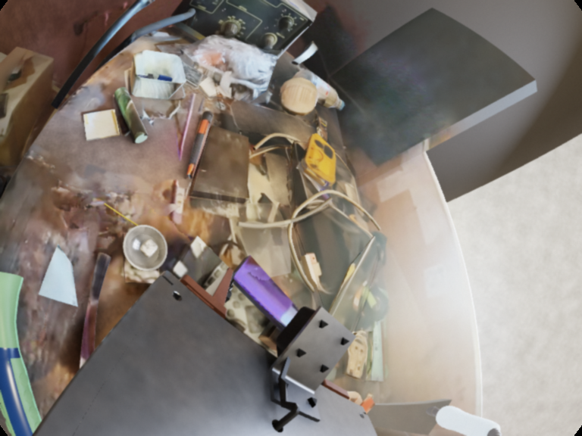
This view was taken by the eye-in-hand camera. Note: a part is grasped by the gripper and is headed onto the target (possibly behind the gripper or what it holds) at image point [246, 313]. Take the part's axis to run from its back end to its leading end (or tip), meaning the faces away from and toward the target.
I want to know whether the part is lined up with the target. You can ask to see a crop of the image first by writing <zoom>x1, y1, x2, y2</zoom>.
<zoom>110, 136, 410, 436</zoom>
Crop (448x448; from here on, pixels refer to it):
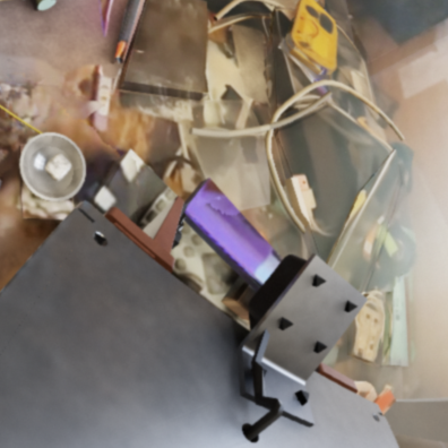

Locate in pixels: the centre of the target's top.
(204, 264)

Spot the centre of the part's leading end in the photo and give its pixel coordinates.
(231, 241)

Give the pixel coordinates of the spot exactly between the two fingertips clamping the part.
(219, 264)

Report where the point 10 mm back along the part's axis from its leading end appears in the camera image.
(241, 238)

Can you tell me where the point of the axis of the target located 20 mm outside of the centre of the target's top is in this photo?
(224, 261)

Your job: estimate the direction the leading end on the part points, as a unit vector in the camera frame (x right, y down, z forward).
[-0.62, 0.37, 0.69]

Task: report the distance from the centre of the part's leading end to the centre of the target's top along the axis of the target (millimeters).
24 mm

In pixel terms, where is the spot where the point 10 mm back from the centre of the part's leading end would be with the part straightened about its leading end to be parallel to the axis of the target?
(242, 238)

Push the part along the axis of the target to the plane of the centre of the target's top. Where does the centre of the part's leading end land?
(206, 246)

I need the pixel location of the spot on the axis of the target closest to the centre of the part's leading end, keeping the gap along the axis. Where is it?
(229, 260)

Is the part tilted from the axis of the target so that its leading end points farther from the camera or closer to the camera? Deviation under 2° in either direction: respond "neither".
Farther

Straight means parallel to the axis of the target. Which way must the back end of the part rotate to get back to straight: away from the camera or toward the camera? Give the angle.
Away from the camera, 5.3°

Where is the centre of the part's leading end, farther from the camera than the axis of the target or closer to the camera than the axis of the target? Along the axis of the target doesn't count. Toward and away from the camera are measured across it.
Farther

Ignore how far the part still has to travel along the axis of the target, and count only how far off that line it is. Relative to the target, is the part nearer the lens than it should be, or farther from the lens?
Farther
